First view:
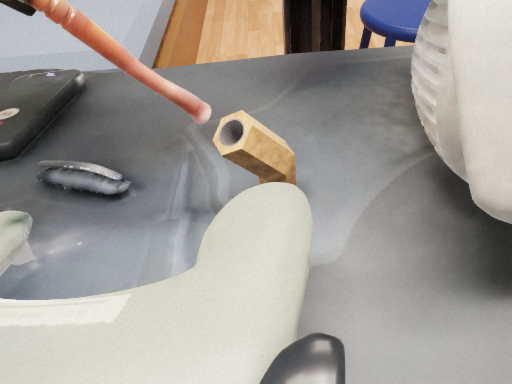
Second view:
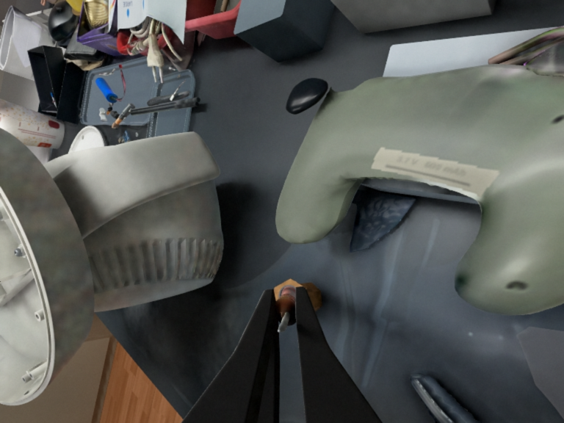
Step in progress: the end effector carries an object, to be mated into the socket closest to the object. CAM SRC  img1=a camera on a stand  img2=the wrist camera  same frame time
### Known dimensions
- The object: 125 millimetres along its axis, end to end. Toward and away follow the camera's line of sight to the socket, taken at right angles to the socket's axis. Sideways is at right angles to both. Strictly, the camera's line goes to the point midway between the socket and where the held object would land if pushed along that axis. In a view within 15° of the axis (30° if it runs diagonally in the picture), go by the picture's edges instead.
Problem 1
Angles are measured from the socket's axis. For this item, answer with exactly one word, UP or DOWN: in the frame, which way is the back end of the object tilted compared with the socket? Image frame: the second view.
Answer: DOWN
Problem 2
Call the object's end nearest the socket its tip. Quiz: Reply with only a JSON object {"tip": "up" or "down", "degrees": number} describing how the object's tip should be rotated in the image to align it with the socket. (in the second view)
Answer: {"tip": "down", "degrees": 8}
